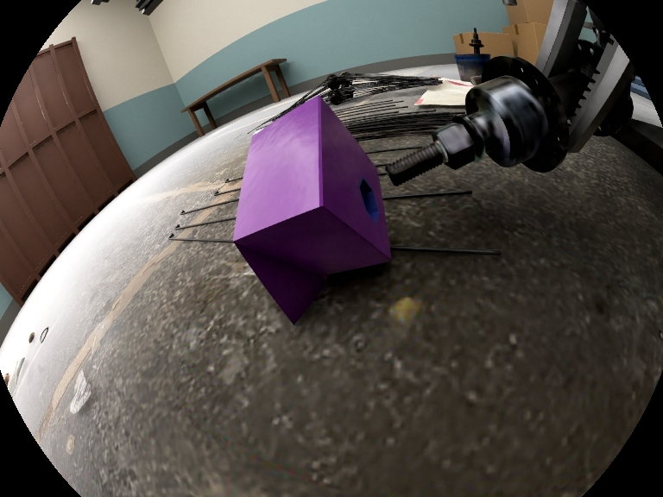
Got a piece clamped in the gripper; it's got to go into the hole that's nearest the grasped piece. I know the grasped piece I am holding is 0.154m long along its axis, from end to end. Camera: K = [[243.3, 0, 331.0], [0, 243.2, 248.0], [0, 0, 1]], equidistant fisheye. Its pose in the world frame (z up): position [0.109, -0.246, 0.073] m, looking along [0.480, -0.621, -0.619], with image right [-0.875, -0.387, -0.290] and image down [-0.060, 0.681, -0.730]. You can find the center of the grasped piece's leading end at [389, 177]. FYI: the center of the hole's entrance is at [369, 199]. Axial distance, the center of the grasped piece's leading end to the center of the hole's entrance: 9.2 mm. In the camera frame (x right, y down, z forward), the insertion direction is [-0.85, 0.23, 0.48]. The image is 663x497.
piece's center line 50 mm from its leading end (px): [513, 117]
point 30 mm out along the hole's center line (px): [457, 172]
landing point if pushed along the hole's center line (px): [363, 186]
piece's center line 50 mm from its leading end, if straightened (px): [537, 134]

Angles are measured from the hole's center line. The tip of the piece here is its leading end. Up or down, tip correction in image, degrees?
Up 9°

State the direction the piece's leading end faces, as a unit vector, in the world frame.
[0.86, 0.44, -0.25]

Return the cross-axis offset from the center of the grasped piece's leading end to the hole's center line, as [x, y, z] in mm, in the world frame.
[-1.2, 0.2, -5.1]

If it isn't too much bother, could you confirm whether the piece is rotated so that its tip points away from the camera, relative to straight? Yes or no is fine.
No

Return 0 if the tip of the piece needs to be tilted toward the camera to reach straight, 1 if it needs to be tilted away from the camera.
1

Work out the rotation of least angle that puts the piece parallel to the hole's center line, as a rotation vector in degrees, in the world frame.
[-3, -3, -15]

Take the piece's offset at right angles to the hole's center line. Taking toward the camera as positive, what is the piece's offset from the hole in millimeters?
2 mm

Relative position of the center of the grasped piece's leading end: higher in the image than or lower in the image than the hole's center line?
higher

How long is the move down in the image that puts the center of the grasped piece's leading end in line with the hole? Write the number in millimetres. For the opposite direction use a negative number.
5
